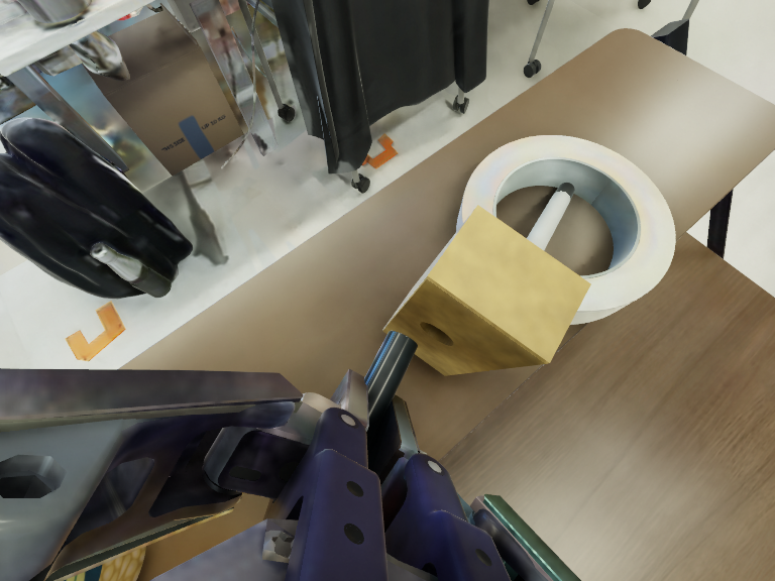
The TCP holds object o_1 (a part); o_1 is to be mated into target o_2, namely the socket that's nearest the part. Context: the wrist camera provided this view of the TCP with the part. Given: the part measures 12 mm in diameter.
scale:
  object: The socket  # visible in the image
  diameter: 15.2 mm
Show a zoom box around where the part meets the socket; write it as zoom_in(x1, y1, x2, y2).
zoom_in(290, 230, 490, 430)
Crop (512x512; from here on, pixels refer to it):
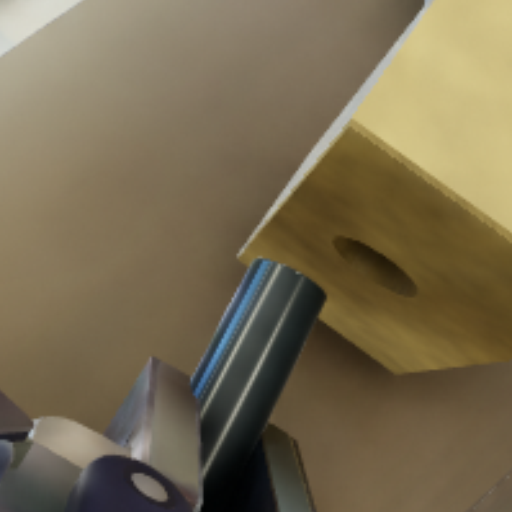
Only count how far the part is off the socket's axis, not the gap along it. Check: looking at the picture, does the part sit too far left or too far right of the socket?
Too far left
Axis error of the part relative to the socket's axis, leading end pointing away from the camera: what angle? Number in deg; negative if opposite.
2
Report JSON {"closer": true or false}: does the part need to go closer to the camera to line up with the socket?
{"closer": false}
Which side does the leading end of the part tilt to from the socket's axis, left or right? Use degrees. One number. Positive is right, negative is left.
-8
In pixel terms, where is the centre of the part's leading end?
(290, 278)
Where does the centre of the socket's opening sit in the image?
(374, 266)
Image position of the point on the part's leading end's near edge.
(294, 268)
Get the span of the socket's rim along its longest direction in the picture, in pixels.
102 px
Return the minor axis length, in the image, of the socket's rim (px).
28 px
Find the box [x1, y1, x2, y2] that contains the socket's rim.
[332, 236, 418, 297]
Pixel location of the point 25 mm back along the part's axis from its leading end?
(209, 440)
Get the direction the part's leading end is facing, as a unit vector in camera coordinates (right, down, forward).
[0.45, -0.83, 0.34]
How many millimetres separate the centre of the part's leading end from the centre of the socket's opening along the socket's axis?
10.0 mm
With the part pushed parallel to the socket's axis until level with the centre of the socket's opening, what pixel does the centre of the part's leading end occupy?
(327, 223)
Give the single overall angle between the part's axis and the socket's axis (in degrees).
8°
